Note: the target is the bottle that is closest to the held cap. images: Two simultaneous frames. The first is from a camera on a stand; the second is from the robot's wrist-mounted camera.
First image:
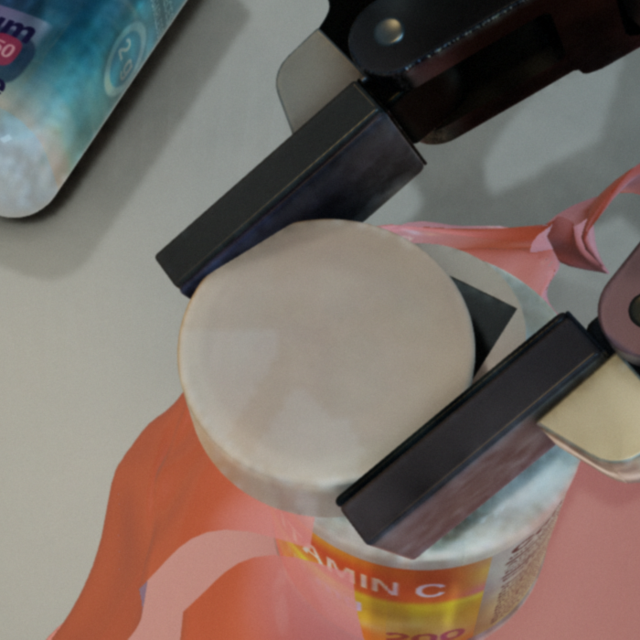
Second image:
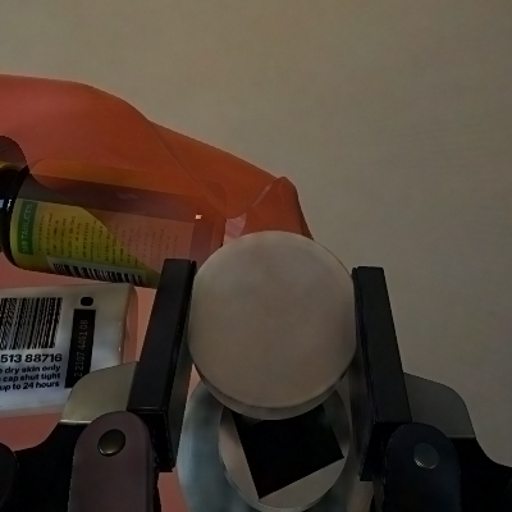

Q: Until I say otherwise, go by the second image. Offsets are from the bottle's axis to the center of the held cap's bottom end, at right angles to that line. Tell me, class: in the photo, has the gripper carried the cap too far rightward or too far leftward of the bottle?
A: It has carried it too far leftward.
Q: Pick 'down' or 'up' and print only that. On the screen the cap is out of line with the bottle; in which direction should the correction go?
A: down
